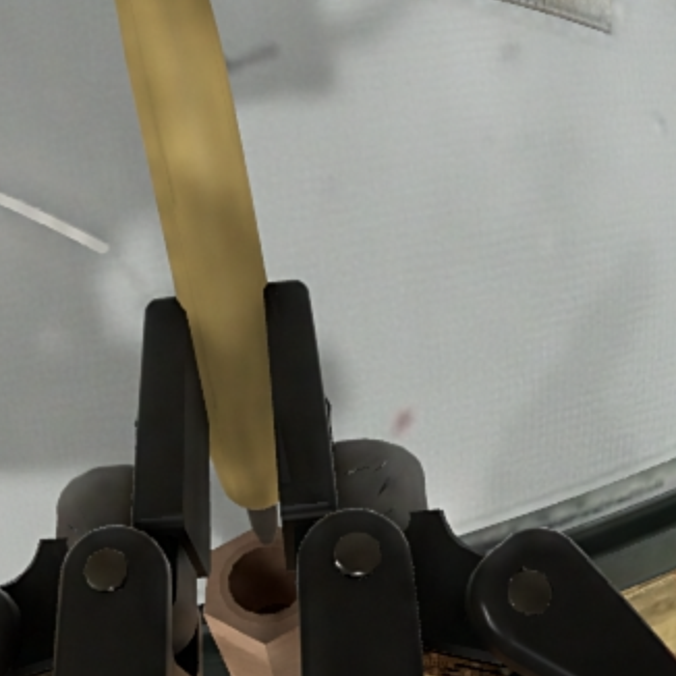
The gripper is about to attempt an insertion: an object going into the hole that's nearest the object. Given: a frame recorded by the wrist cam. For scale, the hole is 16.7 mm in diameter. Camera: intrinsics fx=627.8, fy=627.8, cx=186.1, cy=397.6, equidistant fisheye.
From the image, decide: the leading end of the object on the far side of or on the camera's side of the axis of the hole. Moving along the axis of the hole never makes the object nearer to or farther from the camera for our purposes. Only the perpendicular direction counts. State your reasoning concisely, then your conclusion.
Leading end at (267, 538), hole at (266, 579)
Gap along the axis ≈ 3.6 mm
Pushed straight in, it lands at (268, 546)
Its miss has a component of 32.1 px away from the camera
Scale that way ≈ 3.97 px/mm
Offset = 32.1 / 3.97 = 8.1 mm
=> Far side

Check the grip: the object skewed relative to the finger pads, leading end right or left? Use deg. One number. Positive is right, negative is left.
1

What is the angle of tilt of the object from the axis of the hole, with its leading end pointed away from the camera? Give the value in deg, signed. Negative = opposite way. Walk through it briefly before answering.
Leading end at (267, 538)
50 mm back along its center line: (235, 361)
If it were straight, that would be at (236, 378)
The difference has a component of 17.3 px away from the camera
At about 4.35 px/mm, that's 17.3 / 4.35 = 4.0 mm
Its back end leans asin(4.0 / 50) = 5° that way, so its leading end points towards the camera
=> -5

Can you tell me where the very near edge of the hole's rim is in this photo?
(272, 614)

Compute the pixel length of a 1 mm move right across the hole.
4.6

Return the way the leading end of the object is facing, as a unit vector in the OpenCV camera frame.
[0.19, 0.73, 0.65]
